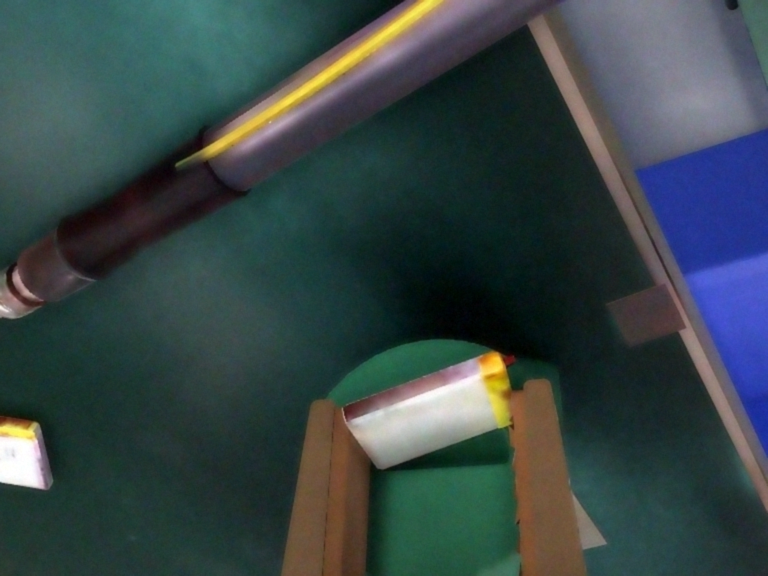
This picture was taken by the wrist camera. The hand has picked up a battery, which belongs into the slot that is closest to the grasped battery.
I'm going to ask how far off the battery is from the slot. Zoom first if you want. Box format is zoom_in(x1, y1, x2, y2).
zoom_in(340, 256, 660, 576)
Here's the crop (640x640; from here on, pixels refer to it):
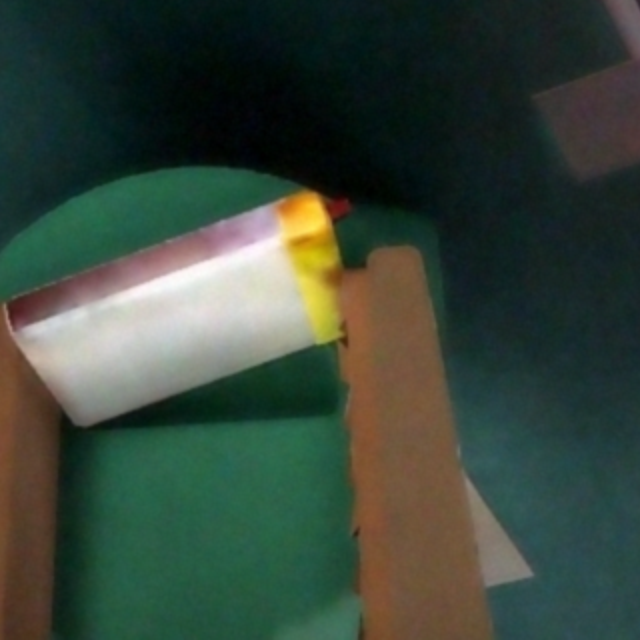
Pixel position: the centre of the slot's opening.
(171, 387)
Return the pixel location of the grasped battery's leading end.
(213, 366)
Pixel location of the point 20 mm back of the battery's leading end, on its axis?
(163, 257)
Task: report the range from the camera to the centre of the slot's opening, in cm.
14.6 cm
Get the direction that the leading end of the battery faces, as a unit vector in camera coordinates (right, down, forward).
[0.26, 0.59, 0.76]
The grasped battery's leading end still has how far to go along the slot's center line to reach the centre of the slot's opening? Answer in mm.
0.5 mm
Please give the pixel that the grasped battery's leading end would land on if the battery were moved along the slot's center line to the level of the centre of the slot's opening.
(214, 369)
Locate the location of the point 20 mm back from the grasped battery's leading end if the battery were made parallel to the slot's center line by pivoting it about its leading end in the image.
(167, 258)
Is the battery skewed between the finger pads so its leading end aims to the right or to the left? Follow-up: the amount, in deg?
0°
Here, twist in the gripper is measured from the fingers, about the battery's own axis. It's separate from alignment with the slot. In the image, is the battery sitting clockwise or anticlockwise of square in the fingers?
anticlockwise
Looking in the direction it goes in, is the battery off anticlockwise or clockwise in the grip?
anticlockwise
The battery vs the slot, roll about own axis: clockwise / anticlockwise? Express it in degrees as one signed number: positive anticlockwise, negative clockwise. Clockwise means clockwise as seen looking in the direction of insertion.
16
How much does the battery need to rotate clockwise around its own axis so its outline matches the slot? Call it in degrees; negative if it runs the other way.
16
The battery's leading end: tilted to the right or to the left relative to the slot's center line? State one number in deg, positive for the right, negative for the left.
1
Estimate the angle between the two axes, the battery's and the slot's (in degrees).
1°
